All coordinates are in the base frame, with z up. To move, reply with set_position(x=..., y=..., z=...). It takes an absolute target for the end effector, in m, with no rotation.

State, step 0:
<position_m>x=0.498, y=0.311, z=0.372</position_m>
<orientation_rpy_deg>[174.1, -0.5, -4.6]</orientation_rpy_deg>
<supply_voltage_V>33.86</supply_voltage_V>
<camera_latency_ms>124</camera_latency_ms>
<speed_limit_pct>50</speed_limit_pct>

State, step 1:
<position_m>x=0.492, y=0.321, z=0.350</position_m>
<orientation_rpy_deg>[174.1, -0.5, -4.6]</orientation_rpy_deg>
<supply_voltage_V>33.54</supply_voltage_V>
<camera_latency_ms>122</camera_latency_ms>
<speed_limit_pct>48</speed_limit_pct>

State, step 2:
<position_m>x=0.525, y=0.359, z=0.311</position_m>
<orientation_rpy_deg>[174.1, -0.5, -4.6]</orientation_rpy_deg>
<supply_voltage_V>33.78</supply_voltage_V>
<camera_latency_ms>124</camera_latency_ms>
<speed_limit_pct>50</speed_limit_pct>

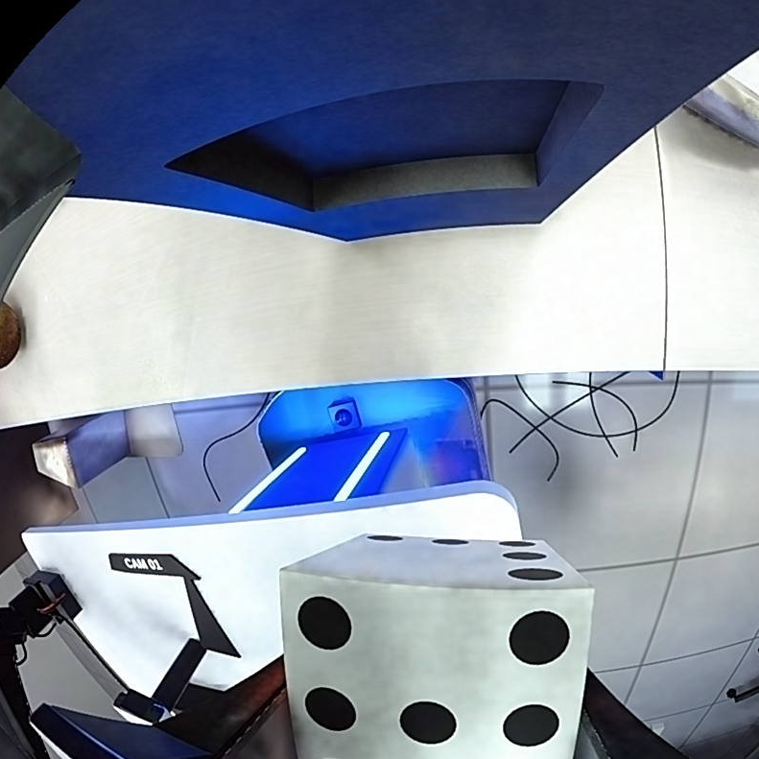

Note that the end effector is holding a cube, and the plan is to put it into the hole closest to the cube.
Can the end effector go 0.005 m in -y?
set_position(x=0.525, y=0.354, z=0.311)
